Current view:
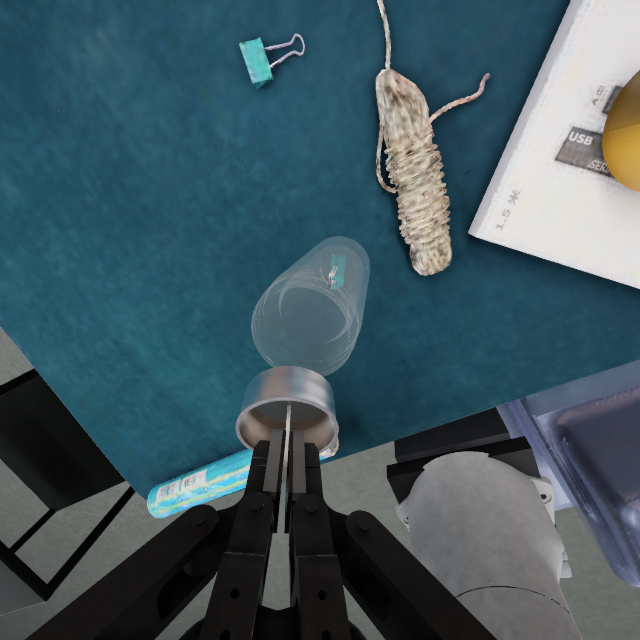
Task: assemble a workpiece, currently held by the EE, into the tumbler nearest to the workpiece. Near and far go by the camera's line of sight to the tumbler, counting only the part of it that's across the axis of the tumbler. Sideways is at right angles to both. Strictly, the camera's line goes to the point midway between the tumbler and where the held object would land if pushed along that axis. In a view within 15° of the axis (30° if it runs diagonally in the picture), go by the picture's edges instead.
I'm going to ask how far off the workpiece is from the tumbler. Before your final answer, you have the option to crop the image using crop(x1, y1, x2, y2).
crop(100, 210, 420, 530)
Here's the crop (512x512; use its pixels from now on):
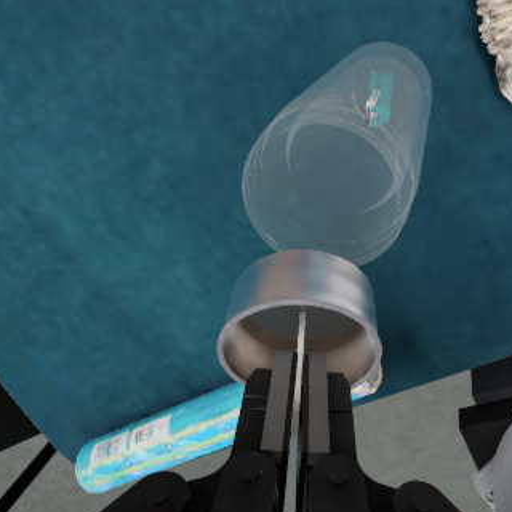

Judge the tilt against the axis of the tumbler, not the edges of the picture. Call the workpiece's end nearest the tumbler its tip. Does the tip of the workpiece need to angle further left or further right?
Further right

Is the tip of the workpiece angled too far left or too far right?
Too far left

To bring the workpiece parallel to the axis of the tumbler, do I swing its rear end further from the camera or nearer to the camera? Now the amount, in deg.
Nearer, 11 degrees

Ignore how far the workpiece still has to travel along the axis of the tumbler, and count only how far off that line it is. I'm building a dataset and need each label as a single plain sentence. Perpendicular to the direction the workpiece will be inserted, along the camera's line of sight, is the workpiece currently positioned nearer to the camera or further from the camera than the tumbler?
It is positioned further from the camera.

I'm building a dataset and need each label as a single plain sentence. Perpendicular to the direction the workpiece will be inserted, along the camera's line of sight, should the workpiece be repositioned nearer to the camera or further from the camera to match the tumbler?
It should be repositioned nearer to the camera.
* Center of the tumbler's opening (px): (322, 197)
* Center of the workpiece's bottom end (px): (303, 299)
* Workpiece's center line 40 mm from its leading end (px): (296, 411)
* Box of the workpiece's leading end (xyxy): [232, 249, 373, 342]
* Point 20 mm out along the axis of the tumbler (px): (309, 220)
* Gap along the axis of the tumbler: 23.8 mm
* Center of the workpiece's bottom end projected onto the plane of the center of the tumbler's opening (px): (319, 264)
